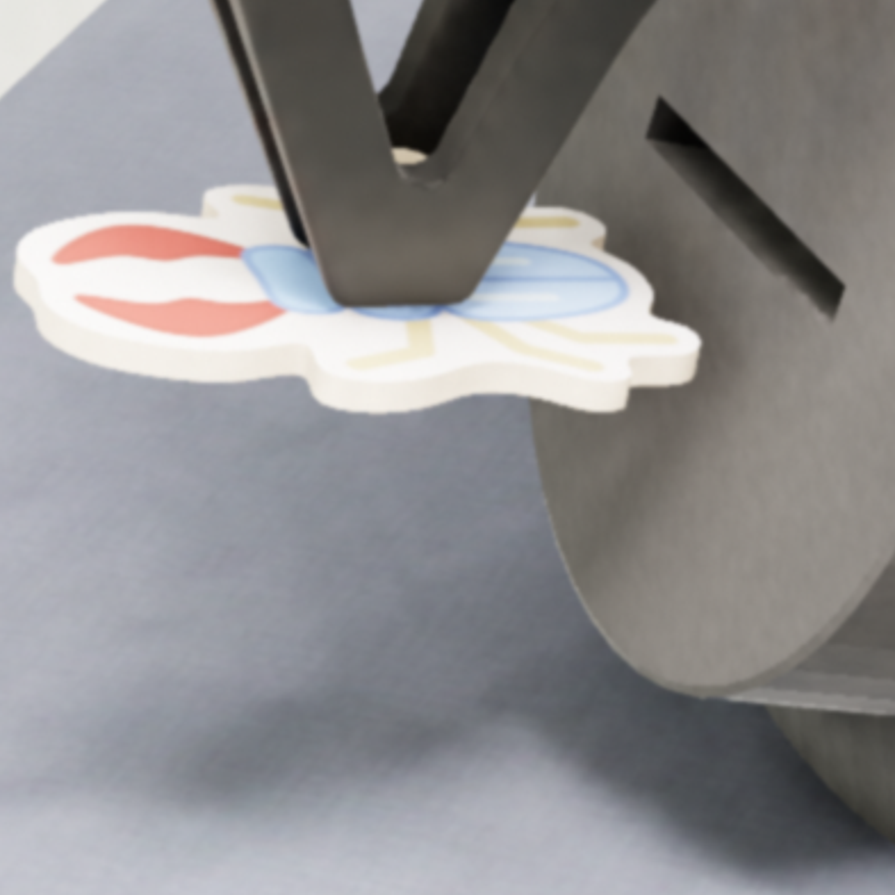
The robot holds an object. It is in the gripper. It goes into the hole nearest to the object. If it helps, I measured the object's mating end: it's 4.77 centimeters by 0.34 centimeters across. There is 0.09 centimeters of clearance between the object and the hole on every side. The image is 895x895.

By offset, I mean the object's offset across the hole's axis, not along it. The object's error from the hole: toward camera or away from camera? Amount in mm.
Away from camera, 9.5 mm.
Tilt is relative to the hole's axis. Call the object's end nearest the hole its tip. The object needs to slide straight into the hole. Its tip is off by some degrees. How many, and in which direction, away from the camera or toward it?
3 degrees, toward the camera.
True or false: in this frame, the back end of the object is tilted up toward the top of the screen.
False
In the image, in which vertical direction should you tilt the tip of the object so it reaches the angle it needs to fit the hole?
Down
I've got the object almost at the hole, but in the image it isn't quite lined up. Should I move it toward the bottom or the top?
top
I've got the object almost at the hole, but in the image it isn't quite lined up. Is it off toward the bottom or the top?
bottom
